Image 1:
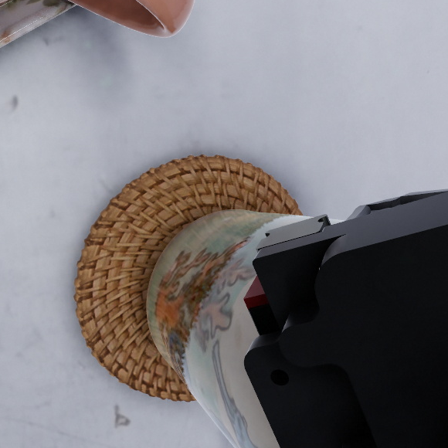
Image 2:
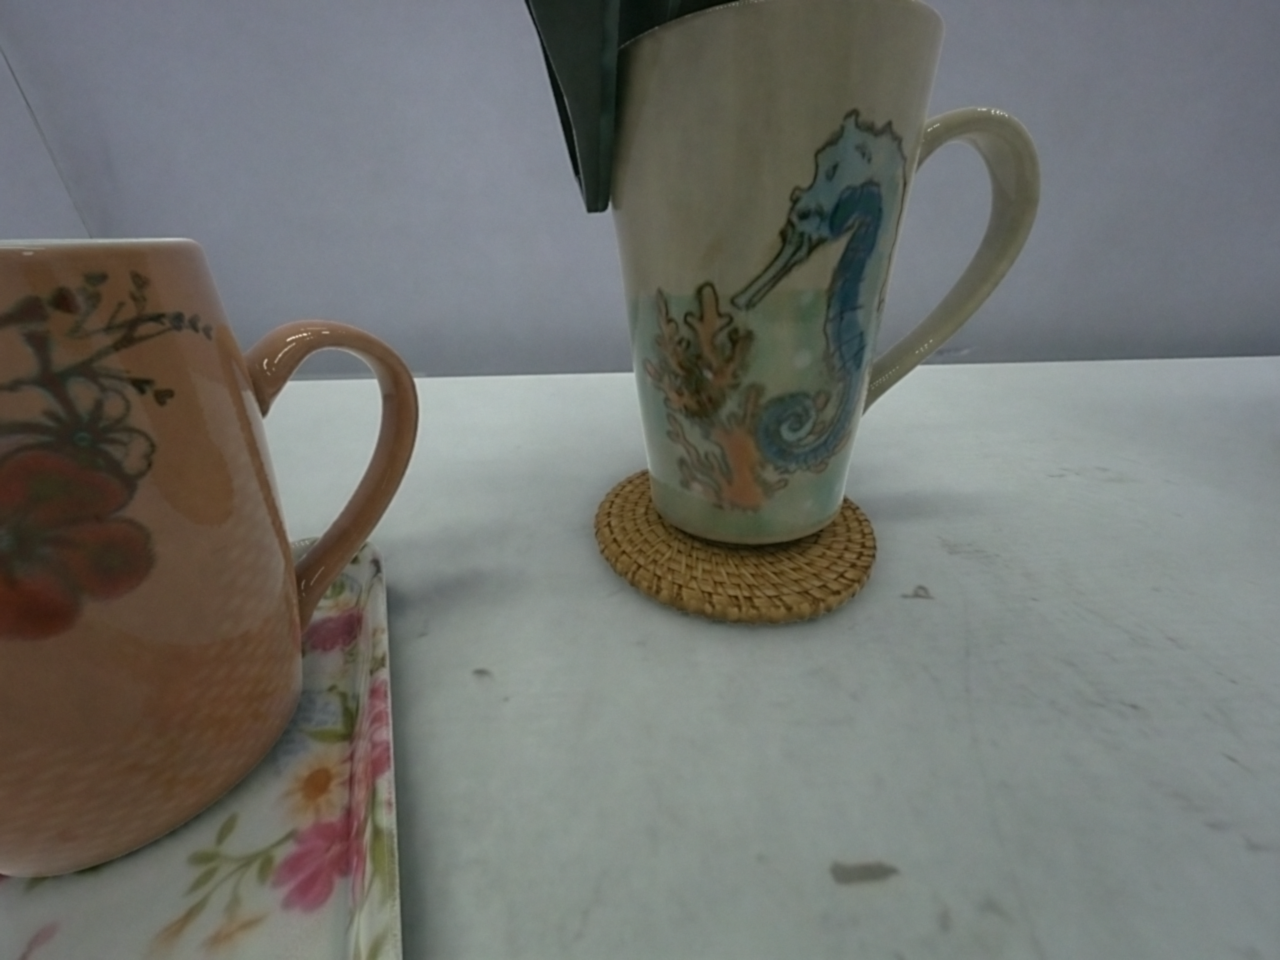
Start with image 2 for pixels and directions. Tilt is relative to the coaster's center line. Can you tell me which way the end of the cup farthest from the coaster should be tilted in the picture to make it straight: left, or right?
Right
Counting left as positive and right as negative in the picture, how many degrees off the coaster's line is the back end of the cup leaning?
4.2°
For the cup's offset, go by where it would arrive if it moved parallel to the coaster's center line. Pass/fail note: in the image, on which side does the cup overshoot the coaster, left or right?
Right
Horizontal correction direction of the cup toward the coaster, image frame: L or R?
L
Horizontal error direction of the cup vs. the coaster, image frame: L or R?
R
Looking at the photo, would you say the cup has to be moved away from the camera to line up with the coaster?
No
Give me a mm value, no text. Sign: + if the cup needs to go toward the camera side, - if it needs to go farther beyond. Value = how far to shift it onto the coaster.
11.1
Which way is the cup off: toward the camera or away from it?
Away from the camera, 11.1 mm.
